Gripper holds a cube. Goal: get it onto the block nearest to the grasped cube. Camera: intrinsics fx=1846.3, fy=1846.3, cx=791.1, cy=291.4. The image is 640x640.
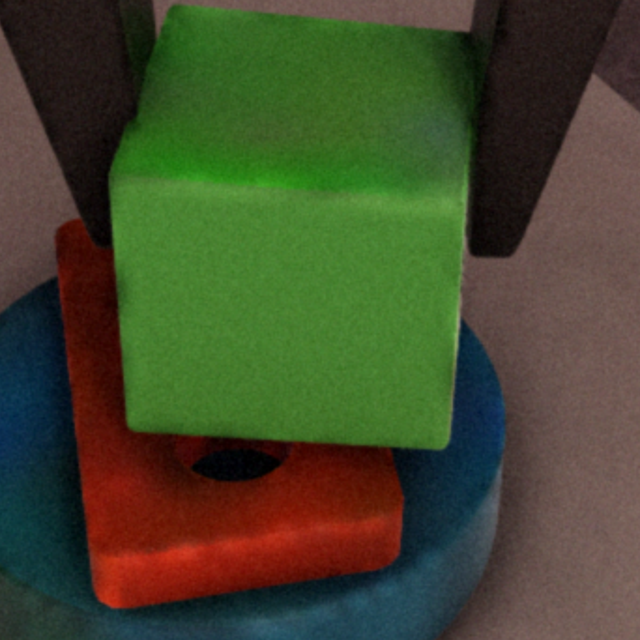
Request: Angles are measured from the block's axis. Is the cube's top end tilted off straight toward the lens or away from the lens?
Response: Away from the lens, 4 degrees.

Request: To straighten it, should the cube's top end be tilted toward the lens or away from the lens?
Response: Toward the lens, 4 degrees.

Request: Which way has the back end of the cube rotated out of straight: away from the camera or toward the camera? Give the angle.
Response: Away from the camera, 4°

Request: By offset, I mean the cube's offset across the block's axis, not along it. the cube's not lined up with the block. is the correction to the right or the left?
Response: to the left

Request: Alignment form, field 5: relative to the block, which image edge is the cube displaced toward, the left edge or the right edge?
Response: Right edge

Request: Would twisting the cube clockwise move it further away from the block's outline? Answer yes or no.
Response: Yes

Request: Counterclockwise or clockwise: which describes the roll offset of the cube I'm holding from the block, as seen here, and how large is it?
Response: Clockwise, 16°.

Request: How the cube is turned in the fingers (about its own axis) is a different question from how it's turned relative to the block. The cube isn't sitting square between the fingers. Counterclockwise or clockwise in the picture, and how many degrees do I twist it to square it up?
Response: Counterclockwise, 5°

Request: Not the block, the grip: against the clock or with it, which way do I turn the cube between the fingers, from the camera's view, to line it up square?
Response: against
